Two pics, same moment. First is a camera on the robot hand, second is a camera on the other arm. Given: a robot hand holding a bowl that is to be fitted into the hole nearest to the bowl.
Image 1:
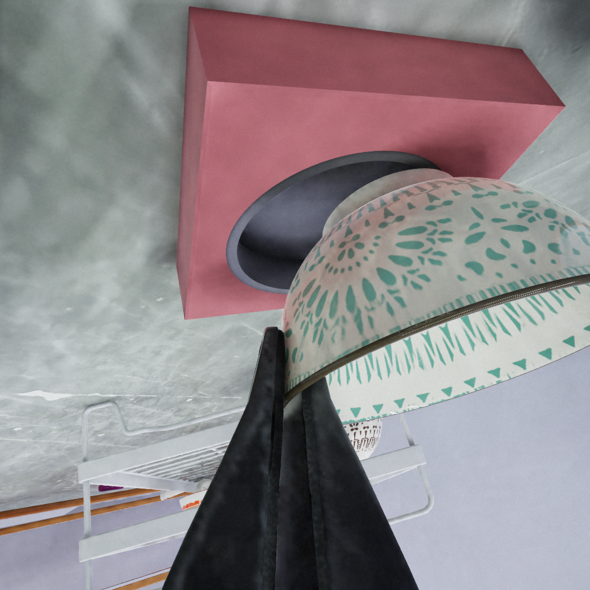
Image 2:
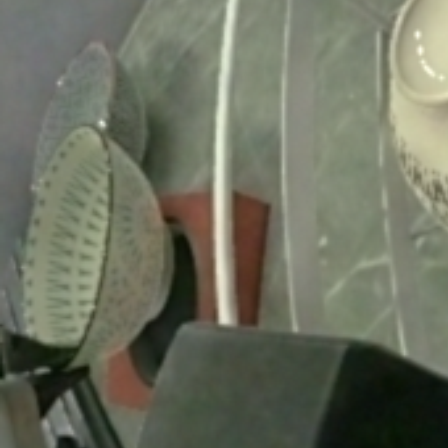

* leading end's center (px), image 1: (389, 218)
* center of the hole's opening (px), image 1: (338, 237)
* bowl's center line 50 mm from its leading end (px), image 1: (440, 337)
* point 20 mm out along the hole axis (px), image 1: (354, 280)
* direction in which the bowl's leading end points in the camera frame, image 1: [-0.24, -0.87, 0.43]
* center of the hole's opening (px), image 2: (159, 302)
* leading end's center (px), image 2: (150, 269)
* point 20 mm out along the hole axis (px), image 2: (131, 295)
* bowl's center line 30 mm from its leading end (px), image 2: (108, 258)
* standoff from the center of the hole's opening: 1 mm
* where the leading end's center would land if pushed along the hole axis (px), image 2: (152, 270)
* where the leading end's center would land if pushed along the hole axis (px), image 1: (388, 215)
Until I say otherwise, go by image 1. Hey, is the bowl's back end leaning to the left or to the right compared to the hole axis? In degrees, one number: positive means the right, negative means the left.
-0.4
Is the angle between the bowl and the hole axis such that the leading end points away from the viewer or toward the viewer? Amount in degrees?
away, 0.2°
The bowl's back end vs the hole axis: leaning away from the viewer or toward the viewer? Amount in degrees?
toward, 0.2°
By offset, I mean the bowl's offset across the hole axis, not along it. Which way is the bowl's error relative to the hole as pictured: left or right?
Right
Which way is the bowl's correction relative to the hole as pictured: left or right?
Left
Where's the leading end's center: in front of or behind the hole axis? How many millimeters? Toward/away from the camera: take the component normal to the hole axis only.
in front, 1 mm
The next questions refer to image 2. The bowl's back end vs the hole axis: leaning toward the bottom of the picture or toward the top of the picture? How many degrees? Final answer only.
down, 0.4°
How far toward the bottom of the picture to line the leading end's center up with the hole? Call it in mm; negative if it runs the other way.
15
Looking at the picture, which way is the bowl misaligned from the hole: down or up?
Up
